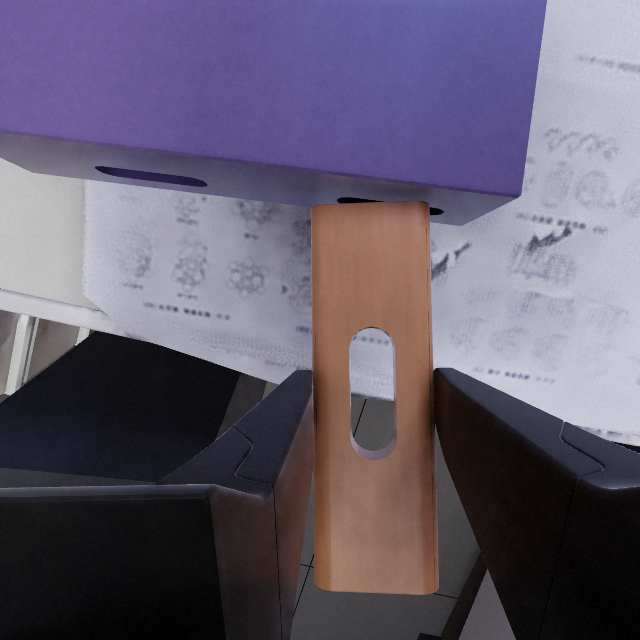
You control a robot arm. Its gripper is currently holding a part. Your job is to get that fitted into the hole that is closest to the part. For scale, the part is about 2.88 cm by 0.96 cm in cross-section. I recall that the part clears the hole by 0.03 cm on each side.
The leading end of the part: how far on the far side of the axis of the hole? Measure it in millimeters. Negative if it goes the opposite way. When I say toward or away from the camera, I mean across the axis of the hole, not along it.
-14
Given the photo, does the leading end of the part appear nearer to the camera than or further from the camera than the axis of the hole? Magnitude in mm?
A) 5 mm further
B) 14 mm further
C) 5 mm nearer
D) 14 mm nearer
D
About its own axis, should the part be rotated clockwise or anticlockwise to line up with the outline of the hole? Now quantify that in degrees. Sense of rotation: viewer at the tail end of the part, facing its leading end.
clockwise, 7 deg
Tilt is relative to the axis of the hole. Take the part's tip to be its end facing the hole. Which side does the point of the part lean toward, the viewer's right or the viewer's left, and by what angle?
The viewer's left, 8°
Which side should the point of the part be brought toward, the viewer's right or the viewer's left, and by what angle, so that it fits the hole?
The viewer's right, 8°
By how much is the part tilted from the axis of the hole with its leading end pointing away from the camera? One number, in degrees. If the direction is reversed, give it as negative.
5
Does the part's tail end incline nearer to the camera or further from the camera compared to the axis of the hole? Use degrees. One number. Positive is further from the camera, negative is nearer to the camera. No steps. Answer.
-5
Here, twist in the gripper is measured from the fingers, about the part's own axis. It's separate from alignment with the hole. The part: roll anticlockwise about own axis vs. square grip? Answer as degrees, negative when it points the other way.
6
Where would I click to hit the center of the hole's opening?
[390, 206]
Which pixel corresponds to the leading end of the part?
[369, 208]
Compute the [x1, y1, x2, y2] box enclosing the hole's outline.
[336, 197, 443, 215]
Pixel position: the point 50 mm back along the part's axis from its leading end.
[372, 414]
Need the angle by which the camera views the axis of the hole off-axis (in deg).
77 deg
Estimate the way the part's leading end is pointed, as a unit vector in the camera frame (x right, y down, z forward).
[-0.01, -1.00, 0.06]
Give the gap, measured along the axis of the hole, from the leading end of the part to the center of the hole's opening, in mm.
4 mm
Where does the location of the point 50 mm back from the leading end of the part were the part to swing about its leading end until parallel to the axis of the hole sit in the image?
[344, 409]
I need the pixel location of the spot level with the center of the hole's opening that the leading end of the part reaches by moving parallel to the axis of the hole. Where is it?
[371, 192]
